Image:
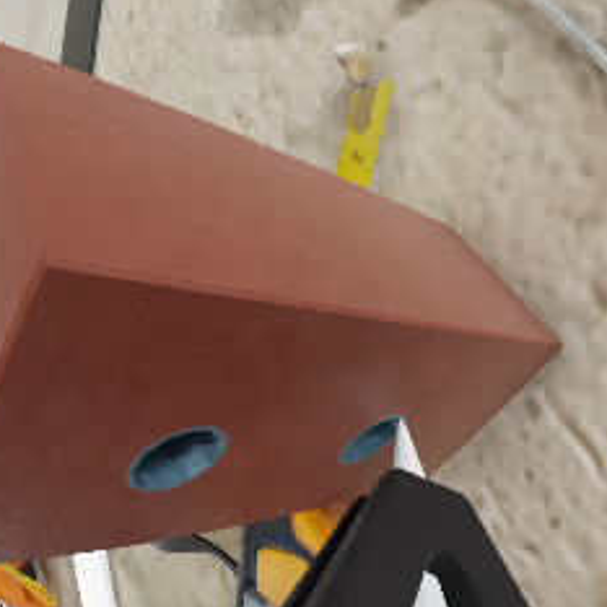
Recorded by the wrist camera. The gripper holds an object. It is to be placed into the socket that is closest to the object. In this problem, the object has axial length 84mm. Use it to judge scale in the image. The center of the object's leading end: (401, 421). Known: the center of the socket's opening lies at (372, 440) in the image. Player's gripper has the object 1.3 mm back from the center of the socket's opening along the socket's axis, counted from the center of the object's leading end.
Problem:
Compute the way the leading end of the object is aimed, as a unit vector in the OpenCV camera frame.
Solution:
[-0.07, -0.63, 0.77]

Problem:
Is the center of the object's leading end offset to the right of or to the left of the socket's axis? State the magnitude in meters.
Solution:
right, 0.006 m

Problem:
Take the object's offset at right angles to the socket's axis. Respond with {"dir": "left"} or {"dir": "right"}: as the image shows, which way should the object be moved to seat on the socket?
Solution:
{"dir": "left"}

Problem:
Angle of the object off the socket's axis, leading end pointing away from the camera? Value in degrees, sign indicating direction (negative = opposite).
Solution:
24.1

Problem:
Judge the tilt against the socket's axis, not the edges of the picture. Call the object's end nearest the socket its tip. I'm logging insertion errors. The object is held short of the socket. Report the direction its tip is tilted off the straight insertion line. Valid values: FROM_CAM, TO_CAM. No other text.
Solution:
FROM_CAM

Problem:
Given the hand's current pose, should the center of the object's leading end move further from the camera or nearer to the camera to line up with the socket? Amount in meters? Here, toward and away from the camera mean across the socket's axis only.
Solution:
further, 0.003 m

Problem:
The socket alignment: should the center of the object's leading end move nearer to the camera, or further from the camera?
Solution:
further

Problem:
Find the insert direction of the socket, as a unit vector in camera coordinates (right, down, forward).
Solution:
[-0.55, -0.68, 0.48]

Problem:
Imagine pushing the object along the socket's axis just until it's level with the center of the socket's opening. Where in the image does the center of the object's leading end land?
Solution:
(397, 416)
